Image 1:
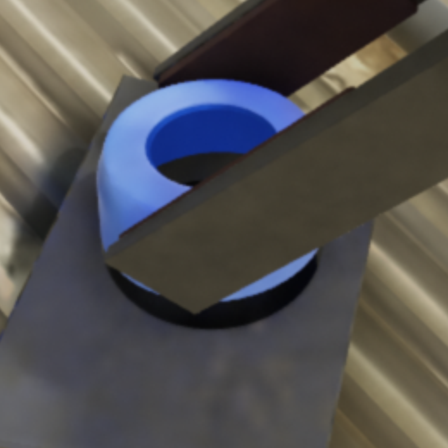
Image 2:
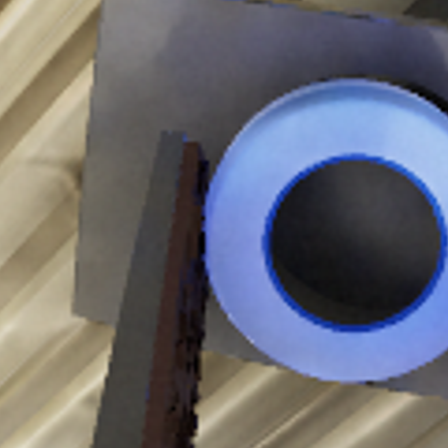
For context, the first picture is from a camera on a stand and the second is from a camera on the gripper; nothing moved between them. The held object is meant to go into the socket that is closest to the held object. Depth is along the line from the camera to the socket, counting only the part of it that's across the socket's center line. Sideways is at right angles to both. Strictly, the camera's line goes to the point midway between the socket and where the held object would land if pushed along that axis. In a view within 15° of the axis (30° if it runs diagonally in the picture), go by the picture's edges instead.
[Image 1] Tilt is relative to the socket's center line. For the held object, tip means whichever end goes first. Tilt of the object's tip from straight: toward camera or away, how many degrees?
Toward, 10.6°
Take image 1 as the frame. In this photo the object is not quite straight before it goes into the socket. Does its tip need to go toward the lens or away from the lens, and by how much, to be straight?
Away from the lens, 10.6°
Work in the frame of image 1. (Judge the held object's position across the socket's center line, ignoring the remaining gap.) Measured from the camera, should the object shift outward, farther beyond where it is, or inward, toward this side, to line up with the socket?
Outward
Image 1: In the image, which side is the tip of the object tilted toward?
Right
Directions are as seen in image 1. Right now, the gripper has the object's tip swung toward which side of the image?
Right
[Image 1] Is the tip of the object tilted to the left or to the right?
The tip is tilted to the right.
